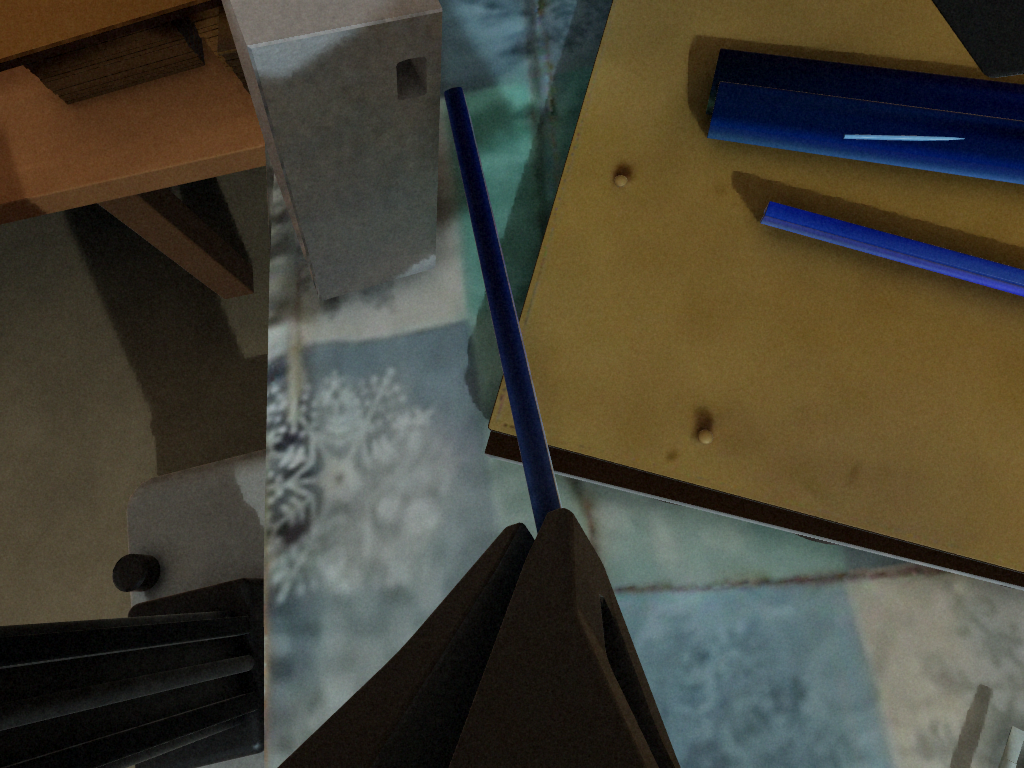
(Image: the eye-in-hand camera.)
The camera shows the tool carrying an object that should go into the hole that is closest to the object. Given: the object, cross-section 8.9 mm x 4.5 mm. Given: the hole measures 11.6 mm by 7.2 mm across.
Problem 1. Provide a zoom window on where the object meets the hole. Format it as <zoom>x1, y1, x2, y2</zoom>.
<zoom>350, 40, 550, 240</zoom>
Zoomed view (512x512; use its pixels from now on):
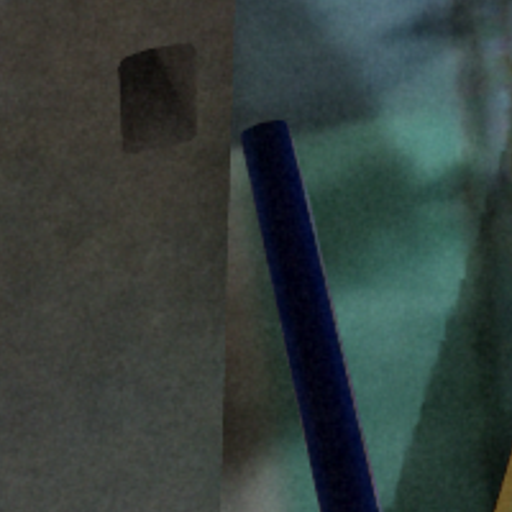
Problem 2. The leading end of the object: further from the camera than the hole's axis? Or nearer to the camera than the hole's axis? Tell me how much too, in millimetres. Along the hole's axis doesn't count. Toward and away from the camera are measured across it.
6.6 mm further
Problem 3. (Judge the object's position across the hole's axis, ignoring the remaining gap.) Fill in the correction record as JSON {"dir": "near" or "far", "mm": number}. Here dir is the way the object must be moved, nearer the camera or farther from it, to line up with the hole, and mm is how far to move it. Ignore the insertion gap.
{"dir": "near", "mm": 6.6}
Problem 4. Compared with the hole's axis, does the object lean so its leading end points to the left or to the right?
Right
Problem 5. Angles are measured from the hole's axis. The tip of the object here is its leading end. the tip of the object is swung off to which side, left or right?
right
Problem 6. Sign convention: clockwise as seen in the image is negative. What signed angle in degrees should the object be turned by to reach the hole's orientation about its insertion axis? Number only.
-15
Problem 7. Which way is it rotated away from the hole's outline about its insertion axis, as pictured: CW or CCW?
CCW
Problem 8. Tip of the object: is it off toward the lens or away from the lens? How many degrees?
Away from the lens, 11°
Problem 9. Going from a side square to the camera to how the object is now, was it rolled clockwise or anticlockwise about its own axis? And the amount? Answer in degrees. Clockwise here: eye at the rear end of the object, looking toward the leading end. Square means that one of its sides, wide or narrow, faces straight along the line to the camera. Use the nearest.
4 degrees anticlockwise
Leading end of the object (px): (273, 161)
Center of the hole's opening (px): (158, 99)
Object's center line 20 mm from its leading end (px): (308, 315)
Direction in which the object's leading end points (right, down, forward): [-0.19, -0.86, 0.47]
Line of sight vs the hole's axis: 47 degrees
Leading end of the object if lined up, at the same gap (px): (181, 149)
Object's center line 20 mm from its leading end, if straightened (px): (354, 329)
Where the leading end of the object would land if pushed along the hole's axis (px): (249, 112)
